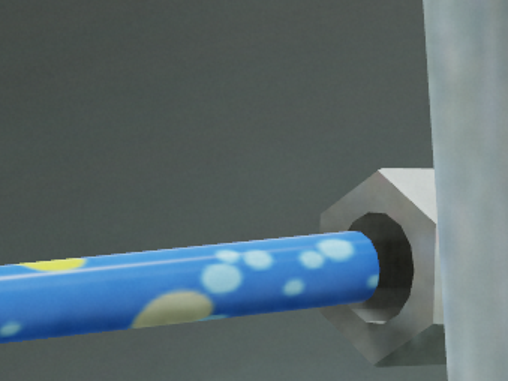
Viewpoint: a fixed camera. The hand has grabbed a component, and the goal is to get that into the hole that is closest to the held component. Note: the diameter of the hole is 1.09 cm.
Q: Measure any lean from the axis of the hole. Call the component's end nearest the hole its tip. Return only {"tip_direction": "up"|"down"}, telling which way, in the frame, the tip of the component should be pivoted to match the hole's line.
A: {"tip_direction": "down"}
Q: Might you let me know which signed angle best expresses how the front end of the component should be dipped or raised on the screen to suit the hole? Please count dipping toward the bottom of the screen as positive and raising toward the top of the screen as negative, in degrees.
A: +4°
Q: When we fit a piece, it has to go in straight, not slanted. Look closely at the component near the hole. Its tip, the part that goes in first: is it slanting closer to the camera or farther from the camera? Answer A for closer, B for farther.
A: A
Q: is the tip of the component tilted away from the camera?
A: no
